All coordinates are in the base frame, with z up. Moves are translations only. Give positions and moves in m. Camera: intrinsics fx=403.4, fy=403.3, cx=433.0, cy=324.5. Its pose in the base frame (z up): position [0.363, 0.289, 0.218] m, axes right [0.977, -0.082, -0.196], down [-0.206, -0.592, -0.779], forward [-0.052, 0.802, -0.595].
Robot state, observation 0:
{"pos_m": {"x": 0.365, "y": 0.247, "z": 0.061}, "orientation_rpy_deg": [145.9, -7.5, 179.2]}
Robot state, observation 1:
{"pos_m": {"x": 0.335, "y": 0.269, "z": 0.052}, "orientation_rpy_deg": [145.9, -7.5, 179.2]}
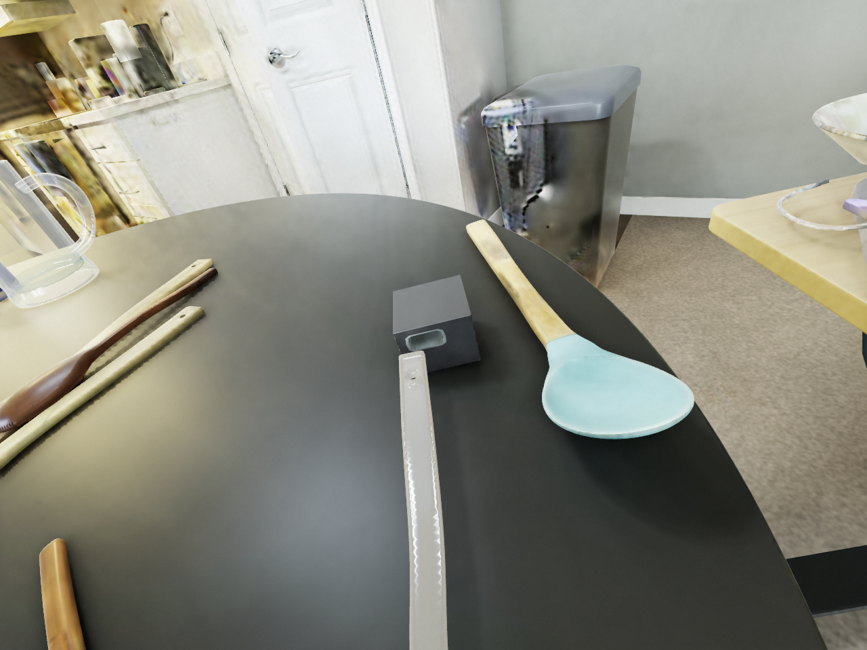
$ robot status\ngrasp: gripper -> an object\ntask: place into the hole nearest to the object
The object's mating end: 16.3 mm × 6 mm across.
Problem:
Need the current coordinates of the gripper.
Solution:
{"x": 0.335, "y": 0.269, "z": 0.052}
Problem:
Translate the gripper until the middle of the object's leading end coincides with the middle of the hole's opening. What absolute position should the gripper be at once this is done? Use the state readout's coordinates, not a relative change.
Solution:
{"x": 0.345, "y": 0.276, "z": 0.055}
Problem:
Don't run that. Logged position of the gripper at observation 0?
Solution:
{"x": 0.365, "y": 0.247, "z": 0.061}
